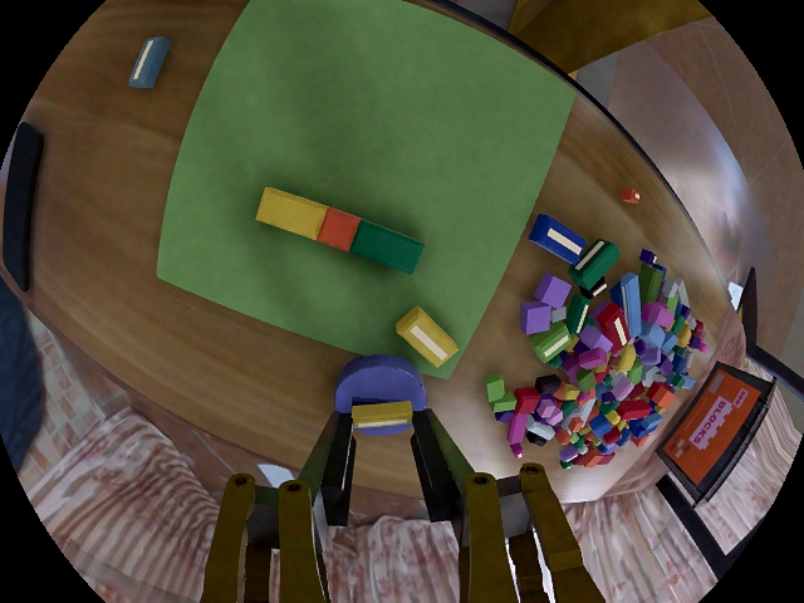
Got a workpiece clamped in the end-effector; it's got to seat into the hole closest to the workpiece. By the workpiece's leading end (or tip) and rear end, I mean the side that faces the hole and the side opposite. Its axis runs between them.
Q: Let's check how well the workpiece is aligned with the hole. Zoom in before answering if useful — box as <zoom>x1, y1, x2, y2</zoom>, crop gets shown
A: <zoom>310, 350, 440, 480</zoom>
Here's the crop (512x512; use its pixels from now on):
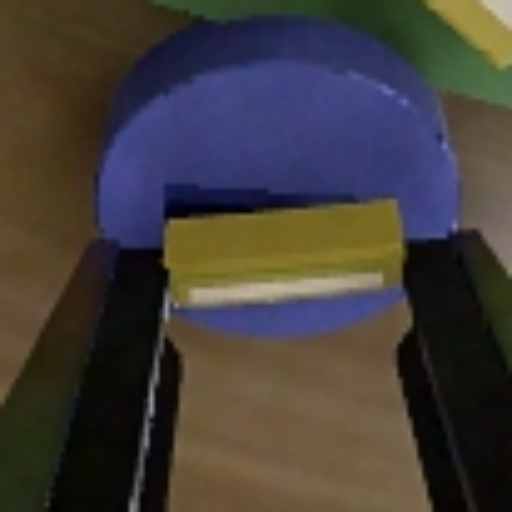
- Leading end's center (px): [284, 231]
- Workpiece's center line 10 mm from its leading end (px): [286, 279]
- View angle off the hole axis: 41 degrees
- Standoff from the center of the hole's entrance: 6.1 mm
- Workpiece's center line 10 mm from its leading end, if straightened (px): [286, 280]
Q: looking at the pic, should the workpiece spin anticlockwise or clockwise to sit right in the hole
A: clockwise
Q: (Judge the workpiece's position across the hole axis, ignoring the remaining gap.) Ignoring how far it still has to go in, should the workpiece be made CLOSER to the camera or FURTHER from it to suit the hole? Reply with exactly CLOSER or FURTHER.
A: FURTHER
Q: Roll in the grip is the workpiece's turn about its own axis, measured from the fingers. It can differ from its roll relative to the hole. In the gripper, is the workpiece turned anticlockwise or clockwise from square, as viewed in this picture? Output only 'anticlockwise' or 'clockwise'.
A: anticlockwise
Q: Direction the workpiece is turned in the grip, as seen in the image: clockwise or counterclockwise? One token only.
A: counterclockwise
